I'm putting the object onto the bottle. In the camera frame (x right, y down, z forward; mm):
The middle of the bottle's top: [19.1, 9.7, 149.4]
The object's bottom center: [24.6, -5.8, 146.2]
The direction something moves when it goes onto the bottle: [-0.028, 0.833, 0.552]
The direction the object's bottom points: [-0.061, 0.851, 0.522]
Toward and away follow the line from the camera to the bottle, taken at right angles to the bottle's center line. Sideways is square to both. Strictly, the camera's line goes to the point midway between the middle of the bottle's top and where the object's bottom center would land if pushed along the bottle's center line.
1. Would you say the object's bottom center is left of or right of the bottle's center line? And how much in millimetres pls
right, 3.8 mm
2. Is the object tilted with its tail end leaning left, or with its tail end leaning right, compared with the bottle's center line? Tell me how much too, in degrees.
right, 1°
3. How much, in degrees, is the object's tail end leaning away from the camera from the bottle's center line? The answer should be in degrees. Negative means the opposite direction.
2
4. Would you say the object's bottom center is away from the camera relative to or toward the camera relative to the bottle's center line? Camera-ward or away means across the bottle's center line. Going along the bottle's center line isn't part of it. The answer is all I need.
away
